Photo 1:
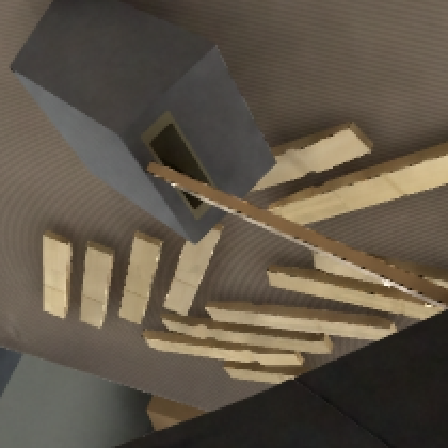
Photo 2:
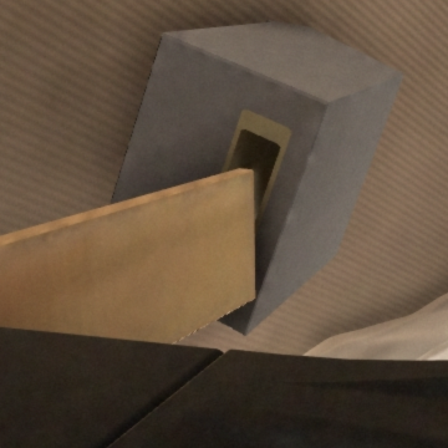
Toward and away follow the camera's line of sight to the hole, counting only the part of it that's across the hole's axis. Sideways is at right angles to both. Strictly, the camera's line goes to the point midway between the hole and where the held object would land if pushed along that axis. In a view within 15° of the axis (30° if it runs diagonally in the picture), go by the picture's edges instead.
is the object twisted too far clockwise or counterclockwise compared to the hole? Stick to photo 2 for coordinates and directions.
counterclockwise
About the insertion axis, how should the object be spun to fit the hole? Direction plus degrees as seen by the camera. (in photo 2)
CW 21°
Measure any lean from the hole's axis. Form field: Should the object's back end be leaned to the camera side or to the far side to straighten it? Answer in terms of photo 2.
The back end should be leaned 4° to the camera side.
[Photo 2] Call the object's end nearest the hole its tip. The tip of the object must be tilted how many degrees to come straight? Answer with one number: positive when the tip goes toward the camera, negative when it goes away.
-4°
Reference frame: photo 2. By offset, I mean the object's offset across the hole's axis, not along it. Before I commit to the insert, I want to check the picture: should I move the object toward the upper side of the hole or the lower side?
Move it toward the upper side in the picture.
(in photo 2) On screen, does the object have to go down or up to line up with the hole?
Up
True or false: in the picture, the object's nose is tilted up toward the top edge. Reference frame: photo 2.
False
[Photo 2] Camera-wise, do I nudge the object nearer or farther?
farther
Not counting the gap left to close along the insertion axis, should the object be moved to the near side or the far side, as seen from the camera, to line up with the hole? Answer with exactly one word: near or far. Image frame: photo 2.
far
